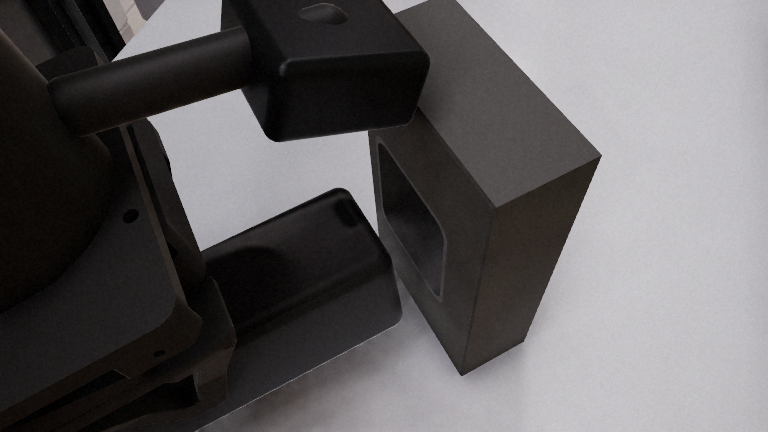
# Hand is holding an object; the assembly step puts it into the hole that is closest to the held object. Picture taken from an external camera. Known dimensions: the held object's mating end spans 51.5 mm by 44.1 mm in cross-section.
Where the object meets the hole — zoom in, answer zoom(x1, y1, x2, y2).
zoom(200, 0, 520, 320)
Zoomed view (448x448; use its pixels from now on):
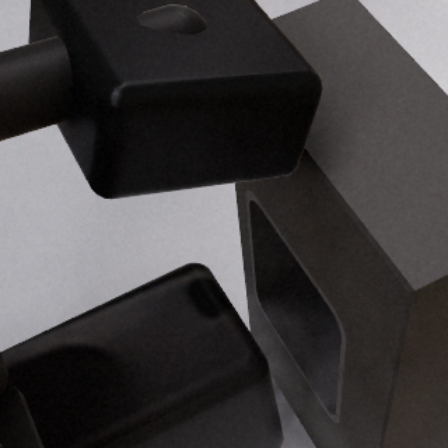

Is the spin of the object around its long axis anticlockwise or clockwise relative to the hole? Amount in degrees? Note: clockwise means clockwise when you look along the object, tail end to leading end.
Anticlockwise, 5 degrees

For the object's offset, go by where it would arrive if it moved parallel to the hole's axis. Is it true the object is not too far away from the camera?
No

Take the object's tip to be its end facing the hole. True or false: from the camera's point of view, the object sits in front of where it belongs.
False

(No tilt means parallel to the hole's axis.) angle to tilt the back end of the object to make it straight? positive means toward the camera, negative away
+2°

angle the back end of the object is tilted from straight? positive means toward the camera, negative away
-2°

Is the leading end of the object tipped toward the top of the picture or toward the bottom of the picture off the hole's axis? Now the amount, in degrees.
Up, 1 degree
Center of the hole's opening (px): (293, 312)
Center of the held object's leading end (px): (246, 353)
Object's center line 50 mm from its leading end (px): (86, 435)
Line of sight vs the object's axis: 81 degrees
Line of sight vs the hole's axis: 76 degrees
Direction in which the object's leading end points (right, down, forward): [0.88, -0.44, 0.19]
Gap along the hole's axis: 15 mm
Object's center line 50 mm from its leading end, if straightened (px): (85, 432)
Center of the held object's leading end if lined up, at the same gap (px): (246, 334)
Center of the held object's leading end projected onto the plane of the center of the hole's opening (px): (291, 331)
